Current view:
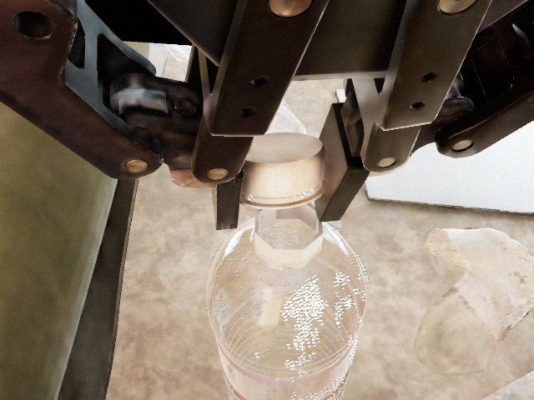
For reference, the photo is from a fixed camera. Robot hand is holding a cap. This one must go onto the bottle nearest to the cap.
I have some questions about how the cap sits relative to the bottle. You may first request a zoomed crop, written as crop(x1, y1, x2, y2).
crop(180, 100, 380, 300)
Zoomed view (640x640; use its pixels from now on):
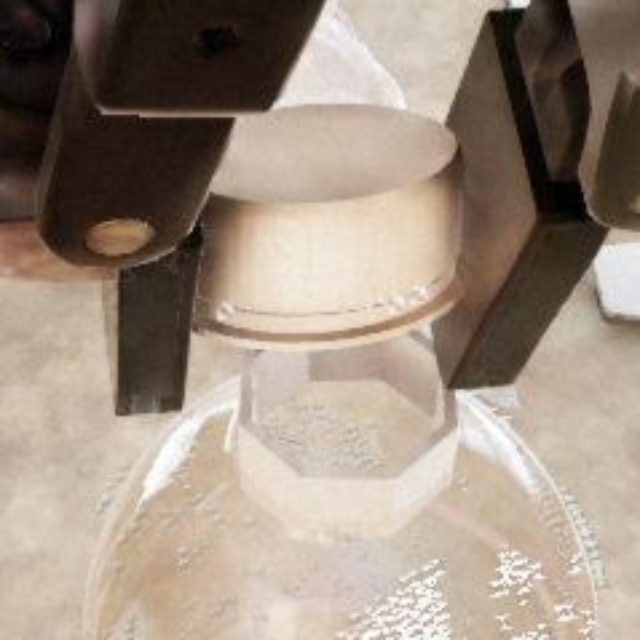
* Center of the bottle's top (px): [348, 389]
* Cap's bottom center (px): [315, 282]
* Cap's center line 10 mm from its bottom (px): [309, 188]
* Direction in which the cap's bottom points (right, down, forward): [0.06, 0.89, 0.45]
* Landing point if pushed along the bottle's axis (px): [313, 397]

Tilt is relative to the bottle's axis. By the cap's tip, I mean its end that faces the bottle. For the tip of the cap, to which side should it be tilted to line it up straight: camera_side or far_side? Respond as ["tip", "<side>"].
["tip", "far_side"]

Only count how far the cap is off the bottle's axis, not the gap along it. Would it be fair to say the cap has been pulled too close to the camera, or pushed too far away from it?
pulled

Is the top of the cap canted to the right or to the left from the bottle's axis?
Left
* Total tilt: 24°
